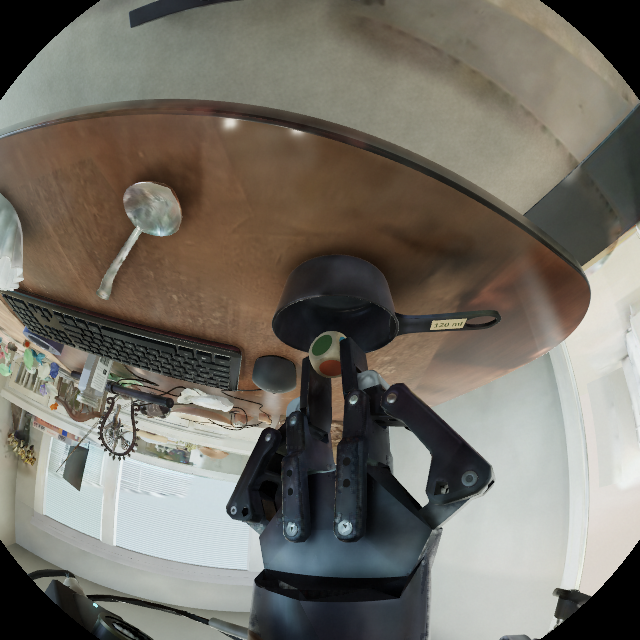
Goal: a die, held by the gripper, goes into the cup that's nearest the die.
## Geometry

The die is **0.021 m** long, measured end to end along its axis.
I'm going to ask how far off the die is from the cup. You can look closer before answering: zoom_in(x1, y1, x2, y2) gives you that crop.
zoom_in(250, 170, 480, 400)
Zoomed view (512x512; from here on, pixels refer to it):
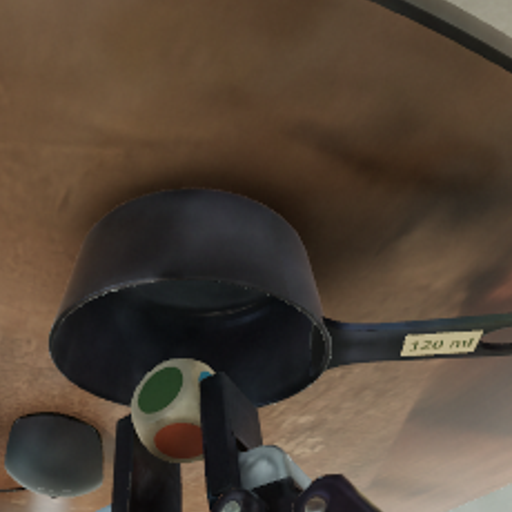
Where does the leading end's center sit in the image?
(182, 383)
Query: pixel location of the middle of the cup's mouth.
(188, 359)
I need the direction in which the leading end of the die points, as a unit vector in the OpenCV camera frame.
[0.04, -0.65, 0.75]
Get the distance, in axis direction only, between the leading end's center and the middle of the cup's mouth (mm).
10.3 mm
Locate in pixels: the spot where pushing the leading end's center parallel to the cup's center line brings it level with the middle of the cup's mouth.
(184, 352)
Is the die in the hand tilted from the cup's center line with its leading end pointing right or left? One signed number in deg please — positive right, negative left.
-1.4
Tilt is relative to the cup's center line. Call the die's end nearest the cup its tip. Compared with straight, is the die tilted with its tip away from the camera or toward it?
It's tilted with its tip away from the camera.
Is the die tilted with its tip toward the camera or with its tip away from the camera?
It's tilted 17.8° with its tip away from the camera.
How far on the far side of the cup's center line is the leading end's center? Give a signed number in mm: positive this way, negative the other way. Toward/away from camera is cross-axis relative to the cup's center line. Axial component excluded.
-4.1
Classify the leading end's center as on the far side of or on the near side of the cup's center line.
near side
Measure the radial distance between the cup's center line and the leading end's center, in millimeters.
4.3 mm
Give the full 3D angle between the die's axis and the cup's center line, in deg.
17.8 degrees
